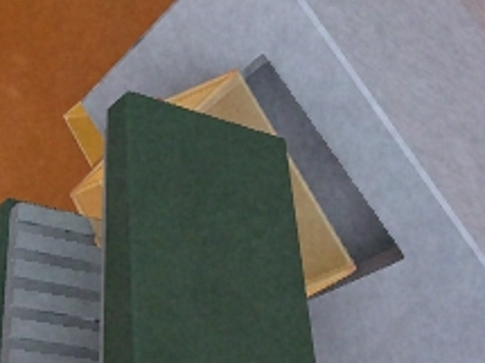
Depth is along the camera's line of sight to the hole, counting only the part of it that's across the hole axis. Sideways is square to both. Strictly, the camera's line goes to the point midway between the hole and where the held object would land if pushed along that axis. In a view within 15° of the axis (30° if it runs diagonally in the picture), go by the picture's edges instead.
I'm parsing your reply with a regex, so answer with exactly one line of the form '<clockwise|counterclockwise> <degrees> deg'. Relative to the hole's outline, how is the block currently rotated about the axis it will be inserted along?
counterclockwise 3 deg

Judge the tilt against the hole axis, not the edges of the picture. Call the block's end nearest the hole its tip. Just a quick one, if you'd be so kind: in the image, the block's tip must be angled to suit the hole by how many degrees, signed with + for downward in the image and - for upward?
-9°

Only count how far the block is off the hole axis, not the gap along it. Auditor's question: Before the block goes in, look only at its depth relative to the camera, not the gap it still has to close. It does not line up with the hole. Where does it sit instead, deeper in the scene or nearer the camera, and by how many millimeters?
Deeper in the scene, 2.5 mm

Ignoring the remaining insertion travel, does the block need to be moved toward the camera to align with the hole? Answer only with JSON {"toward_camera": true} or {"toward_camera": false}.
{"toward_camera": true}
